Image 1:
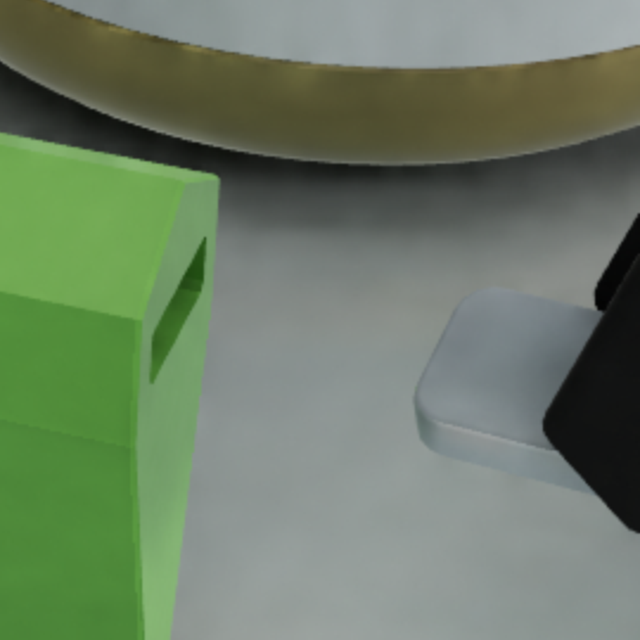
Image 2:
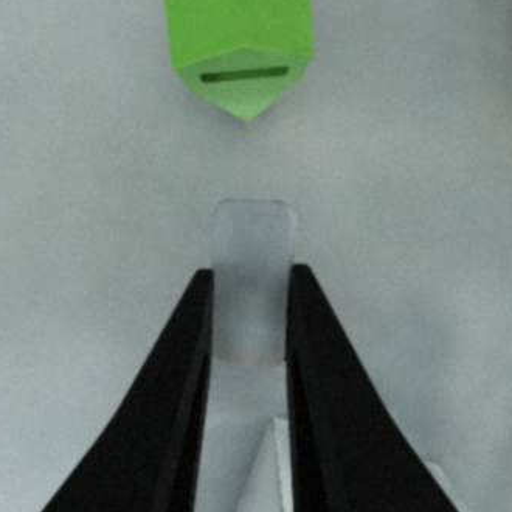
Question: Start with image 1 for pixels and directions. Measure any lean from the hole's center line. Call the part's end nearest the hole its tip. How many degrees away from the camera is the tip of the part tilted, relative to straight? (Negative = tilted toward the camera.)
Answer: 8°
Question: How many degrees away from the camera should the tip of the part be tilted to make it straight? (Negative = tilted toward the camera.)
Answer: -8°
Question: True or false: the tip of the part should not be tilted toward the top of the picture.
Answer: True
